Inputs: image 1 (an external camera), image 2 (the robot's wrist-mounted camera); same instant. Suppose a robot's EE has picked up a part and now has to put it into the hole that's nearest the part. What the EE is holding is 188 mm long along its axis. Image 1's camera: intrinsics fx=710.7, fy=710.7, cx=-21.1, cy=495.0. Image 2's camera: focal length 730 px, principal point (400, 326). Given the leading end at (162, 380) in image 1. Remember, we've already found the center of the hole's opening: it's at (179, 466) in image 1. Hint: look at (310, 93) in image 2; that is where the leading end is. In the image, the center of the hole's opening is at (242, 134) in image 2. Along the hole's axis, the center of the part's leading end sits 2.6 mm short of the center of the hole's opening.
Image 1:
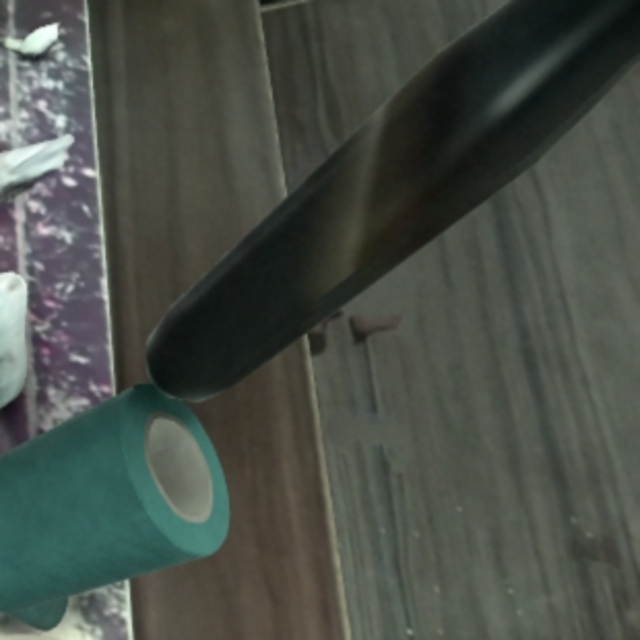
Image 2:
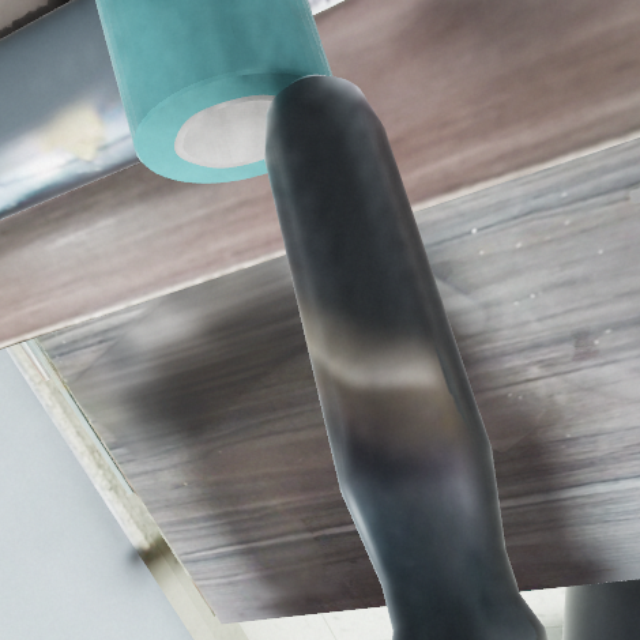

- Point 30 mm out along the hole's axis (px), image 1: (332, 405)
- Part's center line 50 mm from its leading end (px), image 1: (390, 189)
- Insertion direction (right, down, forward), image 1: [-0.67, 0.32, 0.67]
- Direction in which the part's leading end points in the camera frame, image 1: [-0.46, 0.43, 0.78]
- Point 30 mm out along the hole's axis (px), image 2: (289, 292)
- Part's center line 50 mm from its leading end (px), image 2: (388, 368)
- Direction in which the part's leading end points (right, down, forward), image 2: [-0.26, -0.86, 0.44]
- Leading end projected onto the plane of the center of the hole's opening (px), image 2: (306, 79)
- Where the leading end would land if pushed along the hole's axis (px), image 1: (151, 385)
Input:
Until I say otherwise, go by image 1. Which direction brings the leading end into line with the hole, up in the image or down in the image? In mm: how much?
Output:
Down, 17 mm
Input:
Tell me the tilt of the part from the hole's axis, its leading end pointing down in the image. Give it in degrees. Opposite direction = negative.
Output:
11
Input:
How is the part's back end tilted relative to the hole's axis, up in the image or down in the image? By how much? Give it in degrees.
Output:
Up, 11°
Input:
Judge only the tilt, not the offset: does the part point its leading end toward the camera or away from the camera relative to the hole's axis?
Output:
Away
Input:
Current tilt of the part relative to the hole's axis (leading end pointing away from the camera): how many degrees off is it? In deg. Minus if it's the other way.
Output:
11
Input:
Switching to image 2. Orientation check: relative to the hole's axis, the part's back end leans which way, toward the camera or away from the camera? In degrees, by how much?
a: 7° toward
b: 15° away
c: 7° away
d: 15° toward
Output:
d
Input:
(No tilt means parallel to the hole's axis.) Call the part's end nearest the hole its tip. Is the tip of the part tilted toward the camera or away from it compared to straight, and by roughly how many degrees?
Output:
Away from the camera, 15°
